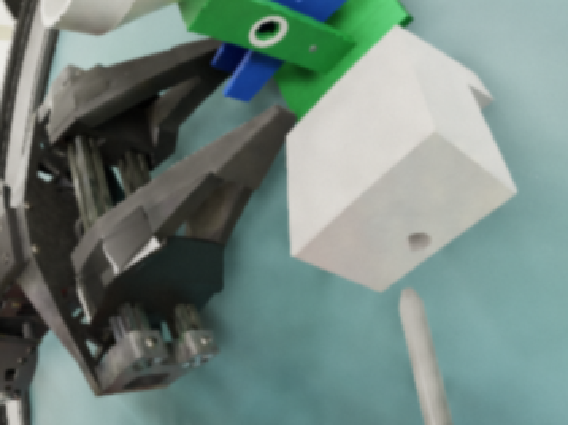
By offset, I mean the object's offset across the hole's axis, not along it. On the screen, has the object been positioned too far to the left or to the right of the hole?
It has been positioned too far to the left.
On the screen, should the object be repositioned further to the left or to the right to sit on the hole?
It should be repositioned further to the right.
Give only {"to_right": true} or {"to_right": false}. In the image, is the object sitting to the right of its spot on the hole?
{"to_right": false}
